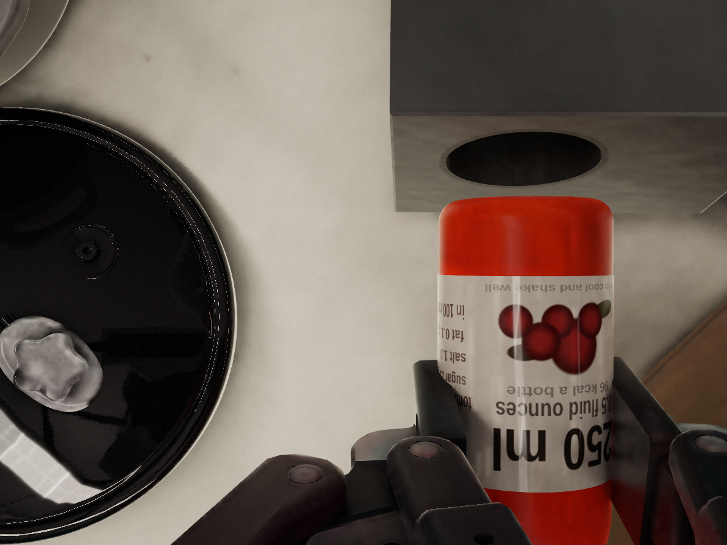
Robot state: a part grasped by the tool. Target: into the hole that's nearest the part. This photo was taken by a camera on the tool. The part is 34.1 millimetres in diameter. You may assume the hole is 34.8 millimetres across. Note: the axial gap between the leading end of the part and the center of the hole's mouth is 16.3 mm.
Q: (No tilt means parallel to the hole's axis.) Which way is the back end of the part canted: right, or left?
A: It's canted left.
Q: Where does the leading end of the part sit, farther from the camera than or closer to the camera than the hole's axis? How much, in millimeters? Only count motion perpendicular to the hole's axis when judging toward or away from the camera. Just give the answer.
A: Closer, 22.3 mm
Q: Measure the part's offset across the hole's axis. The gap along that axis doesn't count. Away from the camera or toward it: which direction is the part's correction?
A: Away from the camera.
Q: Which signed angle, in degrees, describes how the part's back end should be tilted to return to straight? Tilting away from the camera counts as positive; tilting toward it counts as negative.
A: -13°
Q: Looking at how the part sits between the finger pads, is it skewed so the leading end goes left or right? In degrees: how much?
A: Right, 1°
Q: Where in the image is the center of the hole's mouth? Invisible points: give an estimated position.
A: (522, 161)
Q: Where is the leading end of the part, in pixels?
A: (524, 200)
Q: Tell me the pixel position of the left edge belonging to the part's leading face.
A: (443, 201)
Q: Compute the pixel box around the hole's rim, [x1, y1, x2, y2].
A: [445, 131, 601, 186]
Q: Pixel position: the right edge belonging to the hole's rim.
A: (601, 157)
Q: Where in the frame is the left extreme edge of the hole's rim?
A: (445, 165)
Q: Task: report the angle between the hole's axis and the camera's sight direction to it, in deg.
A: 70°
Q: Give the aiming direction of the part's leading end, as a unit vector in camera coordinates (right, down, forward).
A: [0.00, -1.00, -0.03]
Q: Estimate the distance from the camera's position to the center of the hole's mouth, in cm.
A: 18.9 cm
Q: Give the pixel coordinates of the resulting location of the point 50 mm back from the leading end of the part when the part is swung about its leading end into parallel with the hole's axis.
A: (530, 460)
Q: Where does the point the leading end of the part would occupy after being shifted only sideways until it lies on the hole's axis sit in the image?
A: (524, 230)
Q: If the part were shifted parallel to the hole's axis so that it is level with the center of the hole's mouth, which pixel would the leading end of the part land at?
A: (522, 122)
